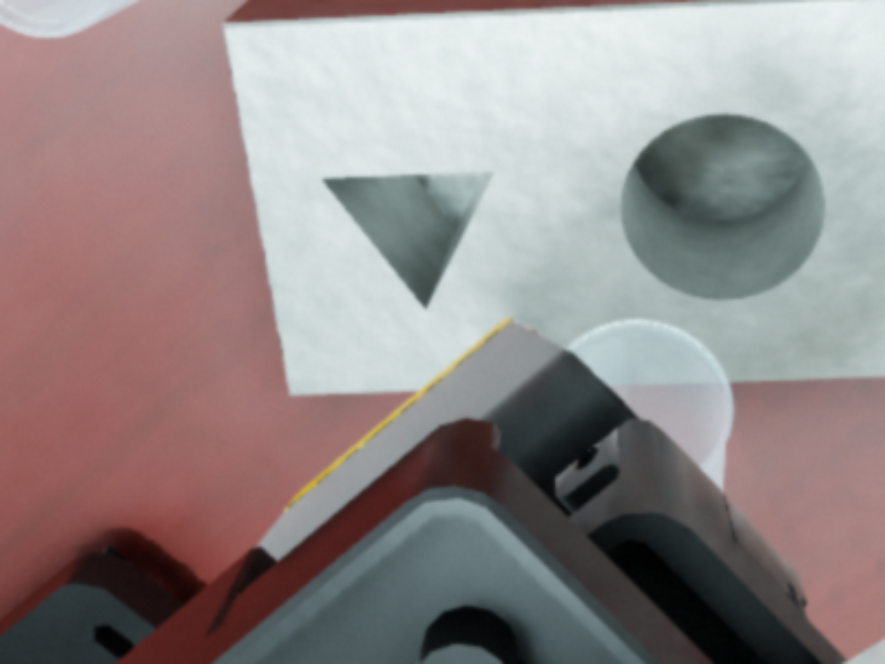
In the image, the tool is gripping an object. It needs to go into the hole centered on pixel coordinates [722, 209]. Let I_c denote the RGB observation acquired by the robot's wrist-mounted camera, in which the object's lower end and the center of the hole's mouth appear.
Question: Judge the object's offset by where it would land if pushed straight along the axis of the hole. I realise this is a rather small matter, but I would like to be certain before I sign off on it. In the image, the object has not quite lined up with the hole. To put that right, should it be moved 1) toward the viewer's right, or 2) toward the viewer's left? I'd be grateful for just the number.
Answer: 1
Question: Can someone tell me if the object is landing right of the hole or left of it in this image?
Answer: It's landing left of it.
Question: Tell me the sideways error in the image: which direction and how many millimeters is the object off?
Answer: Left, 14 mm
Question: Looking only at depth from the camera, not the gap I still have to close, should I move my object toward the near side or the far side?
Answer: Toward the near side.
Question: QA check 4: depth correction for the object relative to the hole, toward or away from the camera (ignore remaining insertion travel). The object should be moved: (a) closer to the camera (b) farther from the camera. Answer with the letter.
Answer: a
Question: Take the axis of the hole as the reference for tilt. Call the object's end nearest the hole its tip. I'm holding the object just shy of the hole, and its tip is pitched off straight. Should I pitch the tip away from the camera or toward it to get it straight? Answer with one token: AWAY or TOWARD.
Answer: TOWARD
